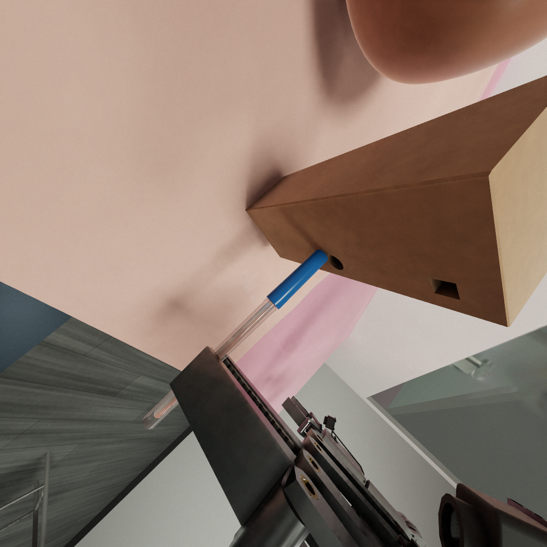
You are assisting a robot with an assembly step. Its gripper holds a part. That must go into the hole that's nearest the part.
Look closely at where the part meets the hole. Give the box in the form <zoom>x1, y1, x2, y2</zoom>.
<zoom>280, 220, 380, 320</zoom>
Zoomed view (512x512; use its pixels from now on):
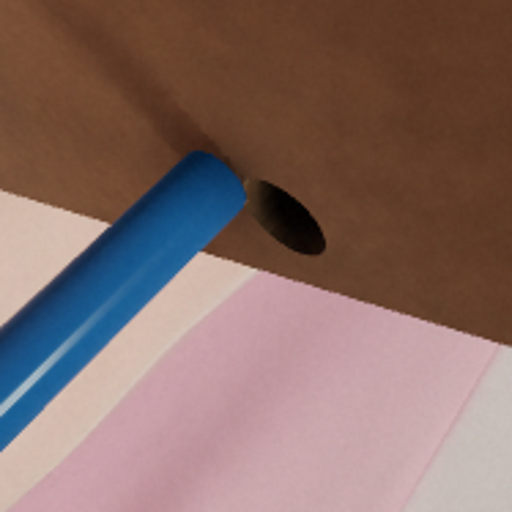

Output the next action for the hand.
Move the part 8.2 mm right and 2.7 mm towards the camera. Then slide it straight in.
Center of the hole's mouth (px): x=282, y=217
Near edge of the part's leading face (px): x=230, y=163
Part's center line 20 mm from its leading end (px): x=97, y=294
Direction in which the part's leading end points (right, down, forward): [0.72, -0.67, 0.18]
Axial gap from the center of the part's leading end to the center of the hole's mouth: 0.2 mm
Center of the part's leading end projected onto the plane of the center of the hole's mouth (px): x=221, y=174
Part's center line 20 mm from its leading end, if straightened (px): x=100, y=296
